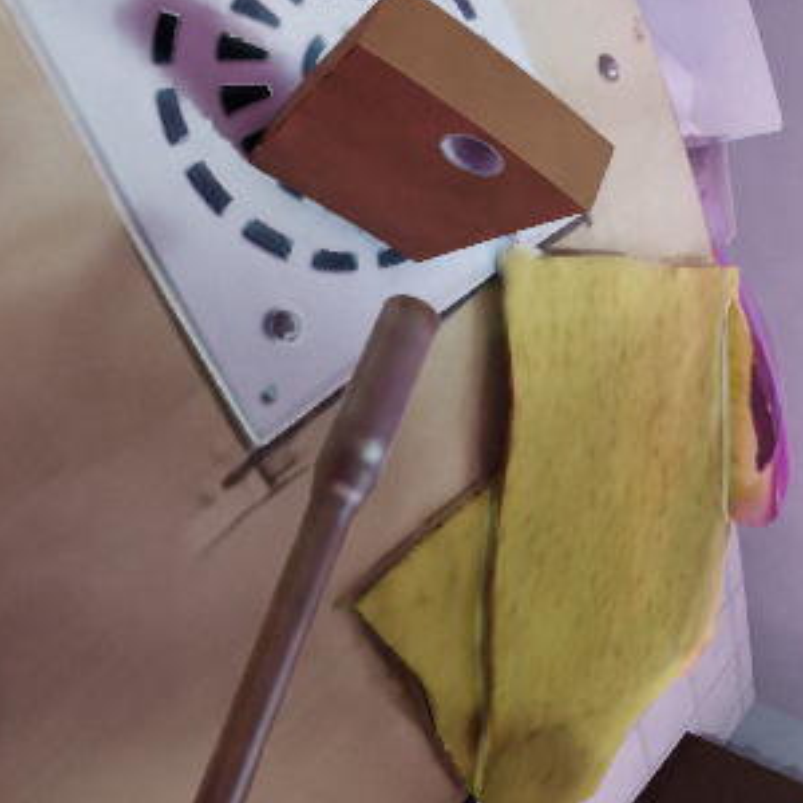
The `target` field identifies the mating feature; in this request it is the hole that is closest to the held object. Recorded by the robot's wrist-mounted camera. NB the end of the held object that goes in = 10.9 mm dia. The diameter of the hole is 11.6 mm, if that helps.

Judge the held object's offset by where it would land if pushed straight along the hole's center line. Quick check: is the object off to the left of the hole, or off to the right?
It's off to the right.
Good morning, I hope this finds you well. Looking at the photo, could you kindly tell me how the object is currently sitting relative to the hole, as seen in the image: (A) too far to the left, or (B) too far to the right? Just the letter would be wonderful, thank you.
B
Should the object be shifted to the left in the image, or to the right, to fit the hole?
It should be shifted to the left.
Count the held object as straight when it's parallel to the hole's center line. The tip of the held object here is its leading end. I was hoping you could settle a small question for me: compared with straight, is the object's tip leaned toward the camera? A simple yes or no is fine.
No
